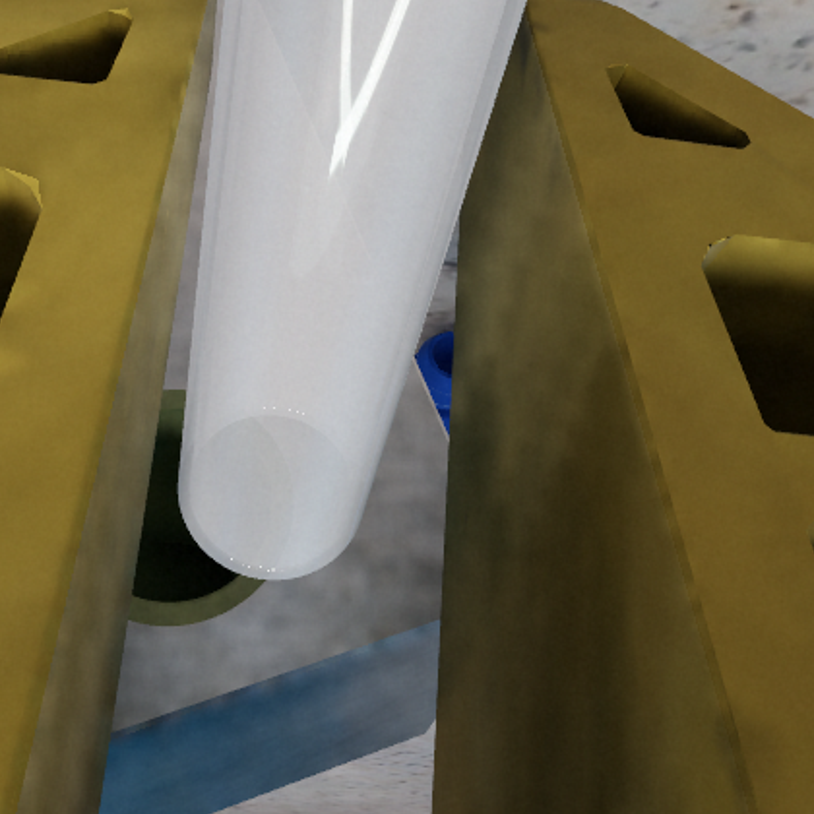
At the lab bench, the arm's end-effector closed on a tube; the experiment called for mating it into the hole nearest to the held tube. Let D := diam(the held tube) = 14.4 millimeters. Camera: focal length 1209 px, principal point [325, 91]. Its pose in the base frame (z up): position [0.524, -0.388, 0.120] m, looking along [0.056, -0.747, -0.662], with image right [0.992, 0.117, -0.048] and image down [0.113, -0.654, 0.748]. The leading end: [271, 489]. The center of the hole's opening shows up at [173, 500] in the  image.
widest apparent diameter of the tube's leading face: 187 px
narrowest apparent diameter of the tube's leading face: 173 px
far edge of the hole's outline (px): [187, 409]
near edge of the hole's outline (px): [158, 601]
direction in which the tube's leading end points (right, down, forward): [-0.13, 0.72, 0.68]
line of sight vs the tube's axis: 28°
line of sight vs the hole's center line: 22°
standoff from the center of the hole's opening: 14.3 mm
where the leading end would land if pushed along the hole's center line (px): [257, 557]
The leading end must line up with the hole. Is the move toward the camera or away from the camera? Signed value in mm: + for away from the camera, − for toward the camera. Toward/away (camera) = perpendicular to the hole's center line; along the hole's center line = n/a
4.2
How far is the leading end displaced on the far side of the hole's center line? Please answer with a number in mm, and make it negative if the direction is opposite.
-4.2
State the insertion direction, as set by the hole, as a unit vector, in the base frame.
[0.00, -1.00, 0.00]
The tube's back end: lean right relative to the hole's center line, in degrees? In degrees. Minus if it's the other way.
1
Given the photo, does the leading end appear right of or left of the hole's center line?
right
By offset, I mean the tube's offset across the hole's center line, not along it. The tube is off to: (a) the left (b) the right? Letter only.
b
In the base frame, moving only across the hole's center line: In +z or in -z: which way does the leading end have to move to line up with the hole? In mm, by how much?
-z, 4.3 mm
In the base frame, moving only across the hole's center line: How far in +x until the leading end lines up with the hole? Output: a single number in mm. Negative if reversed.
-7.8
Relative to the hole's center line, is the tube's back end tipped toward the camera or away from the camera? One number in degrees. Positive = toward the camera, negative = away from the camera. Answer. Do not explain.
-5
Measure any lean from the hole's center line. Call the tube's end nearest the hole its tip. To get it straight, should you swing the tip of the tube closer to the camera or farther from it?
farther
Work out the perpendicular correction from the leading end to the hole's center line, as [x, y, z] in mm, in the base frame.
[-7.8, 0.0, -4.3]
